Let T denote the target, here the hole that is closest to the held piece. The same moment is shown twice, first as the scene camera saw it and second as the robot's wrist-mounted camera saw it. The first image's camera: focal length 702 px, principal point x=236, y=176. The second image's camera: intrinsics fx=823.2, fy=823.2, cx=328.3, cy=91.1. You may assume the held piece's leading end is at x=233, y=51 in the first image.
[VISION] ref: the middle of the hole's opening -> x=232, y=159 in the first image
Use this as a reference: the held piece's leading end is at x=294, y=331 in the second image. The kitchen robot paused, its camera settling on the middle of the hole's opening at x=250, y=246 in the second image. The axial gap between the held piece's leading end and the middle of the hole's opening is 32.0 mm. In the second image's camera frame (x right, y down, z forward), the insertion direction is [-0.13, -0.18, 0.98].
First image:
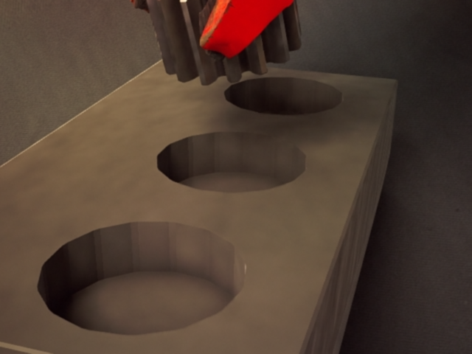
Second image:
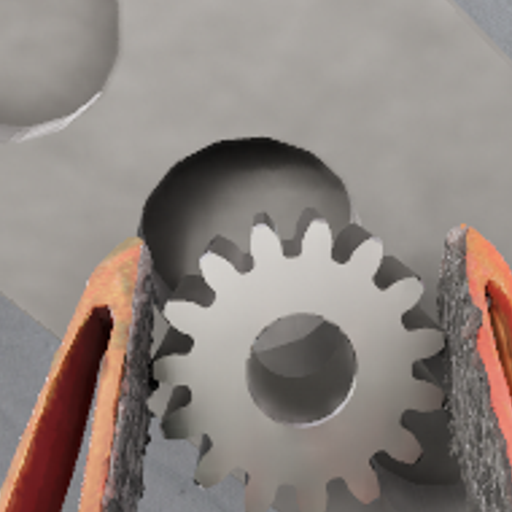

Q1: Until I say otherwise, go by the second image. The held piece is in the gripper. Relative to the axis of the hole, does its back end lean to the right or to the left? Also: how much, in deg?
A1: left, 1°
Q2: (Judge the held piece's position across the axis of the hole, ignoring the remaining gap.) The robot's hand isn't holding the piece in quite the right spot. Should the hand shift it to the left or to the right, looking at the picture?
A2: It should shift it to the left.
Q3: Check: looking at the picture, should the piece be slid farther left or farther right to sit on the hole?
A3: Farther left
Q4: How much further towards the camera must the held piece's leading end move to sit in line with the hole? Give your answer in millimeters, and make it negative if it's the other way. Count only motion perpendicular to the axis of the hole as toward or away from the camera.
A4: 4.1
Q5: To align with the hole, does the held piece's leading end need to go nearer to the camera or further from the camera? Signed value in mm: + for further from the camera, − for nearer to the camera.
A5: -4.1
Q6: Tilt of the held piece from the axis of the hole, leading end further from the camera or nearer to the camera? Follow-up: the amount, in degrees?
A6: further, 15°
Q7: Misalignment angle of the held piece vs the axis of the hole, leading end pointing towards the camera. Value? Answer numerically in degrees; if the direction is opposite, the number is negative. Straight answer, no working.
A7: -15
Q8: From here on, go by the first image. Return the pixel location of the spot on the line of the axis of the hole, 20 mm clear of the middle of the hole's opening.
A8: x=232, y=97
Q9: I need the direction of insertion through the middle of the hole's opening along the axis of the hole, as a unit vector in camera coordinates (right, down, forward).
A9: [-0.01, 0.91, 0.42]
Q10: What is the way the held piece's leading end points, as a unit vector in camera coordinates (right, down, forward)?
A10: [0.20, 0.81, 0.55]
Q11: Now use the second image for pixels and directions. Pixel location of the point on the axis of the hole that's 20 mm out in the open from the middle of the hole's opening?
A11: x=254, y=286
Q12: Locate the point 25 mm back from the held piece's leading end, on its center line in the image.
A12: x=301, y=369
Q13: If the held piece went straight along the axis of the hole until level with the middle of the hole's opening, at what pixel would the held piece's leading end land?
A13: x=281, y=260
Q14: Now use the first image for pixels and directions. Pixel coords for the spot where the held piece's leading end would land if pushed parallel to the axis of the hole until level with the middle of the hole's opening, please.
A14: x=232, y=150
